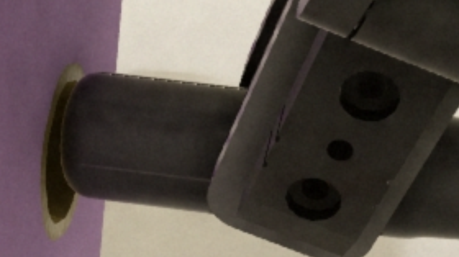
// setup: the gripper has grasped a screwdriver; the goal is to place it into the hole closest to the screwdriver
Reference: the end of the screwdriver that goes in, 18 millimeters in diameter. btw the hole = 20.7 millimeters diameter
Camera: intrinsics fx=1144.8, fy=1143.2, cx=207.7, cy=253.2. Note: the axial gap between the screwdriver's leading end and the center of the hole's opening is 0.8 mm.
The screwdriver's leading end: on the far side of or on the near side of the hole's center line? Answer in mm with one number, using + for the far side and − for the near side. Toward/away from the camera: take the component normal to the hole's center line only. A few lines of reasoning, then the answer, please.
Leading end at x=71, y=131, hole at x=66, y=152
Gap along the axis ≈ 0.8 mm
Pushed straight in, it lands at x=65, y=131
Its miss has a component of 2.6 px to the near side
Scale that way ≈ 1.74 px/mm
Offset = 2.6 / 1.74 = 1.5 mm
So: -1.5
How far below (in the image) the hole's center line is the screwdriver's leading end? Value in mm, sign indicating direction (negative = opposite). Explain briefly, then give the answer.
Leading end at x=71, y=131, hole at x=66, y=152
Gap along the axis ≈ 0.8 mm
Pushed straight in, it lands at x=65, y=131
Its miss has a component of 20.6 px toward the top of the picture
Scale that way ≈ 7.08 px/mm
Offset = 20.6 / 7.08 = 2.9 mm
So: -2.9
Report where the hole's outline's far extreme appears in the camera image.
x=82, y=153
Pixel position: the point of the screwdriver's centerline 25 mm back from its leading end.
x=246, y=153
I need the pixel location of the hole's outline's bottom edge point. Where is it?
x=57, y=224
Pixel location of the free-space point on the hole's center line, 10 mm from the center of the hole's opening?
x=134, y=160
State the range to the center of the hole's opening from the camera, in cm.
16.5 cm
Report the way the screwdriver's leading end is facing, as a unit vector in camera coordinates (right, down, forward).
[-0.98, -0.13, 0.12]
